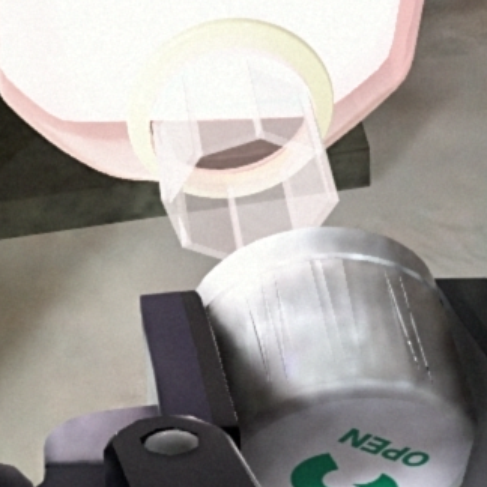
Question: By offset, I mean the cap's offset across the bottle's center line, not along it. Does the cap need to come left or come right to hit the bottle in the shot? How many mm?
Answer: Left, 4.3 mm
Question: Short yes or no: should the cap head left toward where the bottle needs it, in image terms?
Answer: Yes
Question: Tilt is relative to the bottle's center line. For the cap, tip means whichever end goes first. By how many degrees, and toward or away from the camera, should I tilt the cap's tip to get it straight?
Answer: 3 degrees, away from the camera.
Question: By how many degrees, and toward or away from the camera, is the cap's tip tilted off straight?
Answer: 3 degrees, toward the camera.
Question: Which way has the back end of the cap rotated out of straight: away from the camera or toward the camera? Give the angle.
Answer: Away from the camera, 3°
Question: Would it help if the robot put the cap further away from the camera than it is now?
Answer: Yes
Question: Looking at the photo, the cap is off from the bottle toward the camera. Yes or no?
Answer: Yes
